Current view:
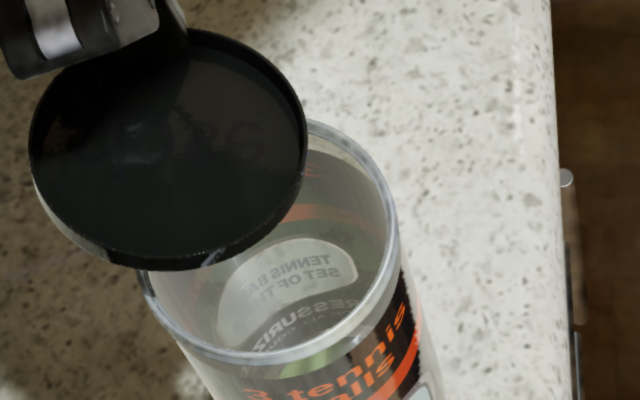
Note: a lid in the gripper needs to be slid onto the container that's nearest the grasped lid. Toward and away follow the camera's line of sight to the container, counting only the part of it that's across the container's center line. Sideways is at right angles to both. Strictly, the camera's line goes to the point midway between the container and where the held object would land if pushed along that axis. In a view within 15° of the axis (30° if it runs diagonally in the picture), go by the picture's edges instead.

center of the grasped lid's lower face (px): [169, 154]
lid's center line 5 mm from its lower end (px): [168, 144]
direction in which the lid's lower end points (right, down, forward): [-0.02, 0.53, 0.85]
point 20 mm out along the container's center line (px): [248, 202]
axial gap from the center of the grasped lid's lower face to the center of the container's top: 20.9 mm
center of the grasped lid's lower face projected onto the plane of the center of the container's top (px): [186, 185]
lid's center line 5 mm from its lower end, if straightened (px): [165, 146]

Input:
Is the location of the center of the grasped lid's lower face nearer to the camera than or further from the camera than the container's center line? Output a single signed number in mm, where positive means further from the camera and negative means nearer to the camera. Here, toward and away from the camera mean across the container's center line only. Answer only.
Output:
+24.0

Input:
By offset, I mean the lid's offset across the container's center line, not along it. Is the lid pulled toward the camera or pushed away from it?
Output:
pushed

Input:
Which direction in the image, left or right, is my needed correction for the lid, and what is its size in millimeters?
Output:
Right, 13.4 mm

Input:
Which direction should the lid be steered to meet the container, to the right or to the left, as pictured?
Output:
It should be steered to the right.

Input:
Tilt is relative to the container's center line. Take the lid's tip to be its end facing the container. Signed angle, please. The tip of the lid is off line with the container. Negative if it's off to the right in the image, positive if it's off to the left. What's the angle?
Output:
13°

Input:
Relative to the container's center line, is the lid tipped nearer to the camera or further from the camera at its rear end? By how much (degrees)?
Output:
further, 2°

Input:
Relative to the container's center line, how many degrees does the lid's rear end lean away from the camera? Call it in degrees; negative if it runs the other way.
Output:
+2
